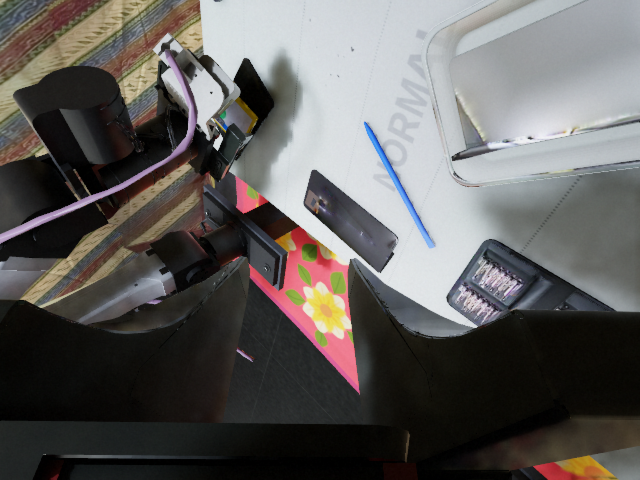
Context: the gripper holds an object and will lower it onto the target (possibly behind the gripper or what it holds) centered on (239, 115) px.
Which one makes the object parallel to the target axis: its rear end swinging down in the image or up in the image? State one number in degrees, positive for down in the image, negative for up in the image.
-13
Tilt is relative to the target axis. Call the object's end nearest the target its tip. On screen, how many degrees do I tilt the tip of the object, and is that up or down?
13°, down
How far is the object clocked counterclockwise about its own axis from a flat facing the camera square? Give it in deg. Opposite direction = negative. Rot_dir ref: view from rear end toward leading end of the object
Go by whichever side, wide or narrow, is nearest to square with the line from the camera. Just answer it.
19
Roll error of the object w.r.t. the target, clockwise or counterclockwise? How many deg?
Counterclockwise, 2°
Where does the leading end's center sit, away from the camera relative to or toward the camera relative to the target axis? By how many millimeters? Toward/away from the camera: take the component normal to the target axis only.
Unclear from this view: somewhere between 8.0 mm toward and 4.0 mm away. I'd look again from closer, or from another side.
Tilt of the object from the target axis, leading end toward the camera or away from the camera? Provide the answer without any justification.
Away
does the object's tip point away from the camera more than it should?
yes
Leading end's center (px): (234, 116)
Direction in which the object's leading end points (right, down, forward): [0.59, -0.63, 0.51]
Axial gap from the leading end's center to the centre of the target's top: 12.6 mm
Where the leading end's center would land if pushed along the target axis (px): (241, 114)
